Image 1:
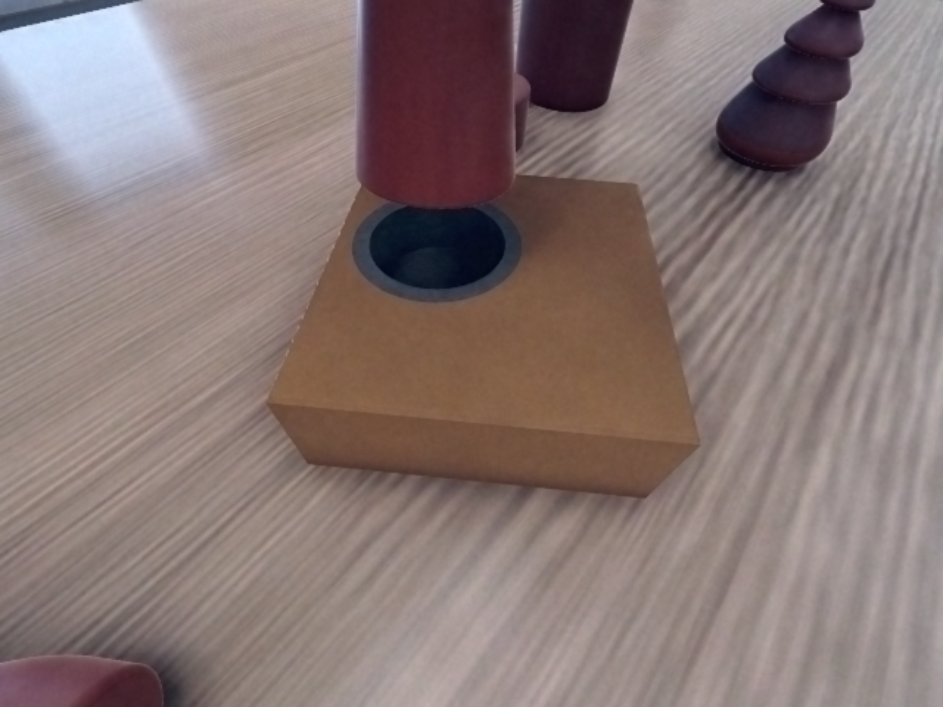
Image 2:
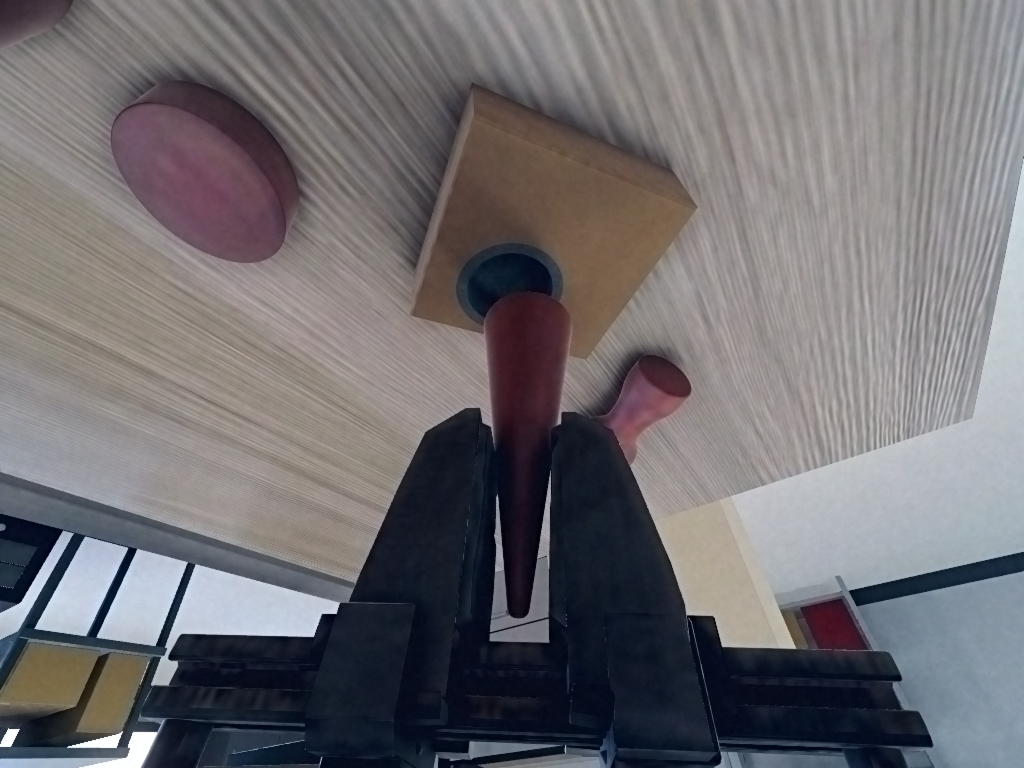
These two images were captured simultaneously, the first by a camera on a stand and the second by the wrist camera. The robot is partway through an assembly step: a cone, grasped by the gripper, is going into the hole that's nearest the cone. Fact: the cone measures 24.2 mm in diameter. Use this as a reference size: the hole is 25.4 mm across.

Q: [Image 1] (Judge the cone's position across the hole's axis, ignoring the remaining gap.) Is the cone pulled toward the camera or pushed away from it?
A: pulled
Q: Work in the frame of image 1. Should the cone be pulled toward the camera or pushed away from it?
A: pushed
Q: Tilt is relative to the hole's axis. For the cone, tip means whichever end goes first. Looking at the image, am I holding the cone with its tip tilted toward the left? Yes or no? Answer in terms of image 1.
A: Yes
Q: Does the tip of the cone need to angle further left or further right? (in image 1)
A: Further right
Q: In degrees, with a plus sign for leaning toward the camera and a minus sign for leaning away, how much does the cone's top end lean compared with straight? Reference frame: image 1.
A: -7.2°
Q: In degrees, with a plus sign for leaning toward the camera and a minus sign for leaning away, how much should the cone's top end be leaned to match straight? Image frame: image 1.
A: +7.2°
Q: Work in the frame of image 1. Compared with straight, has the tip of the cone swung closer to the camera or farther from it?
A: closer
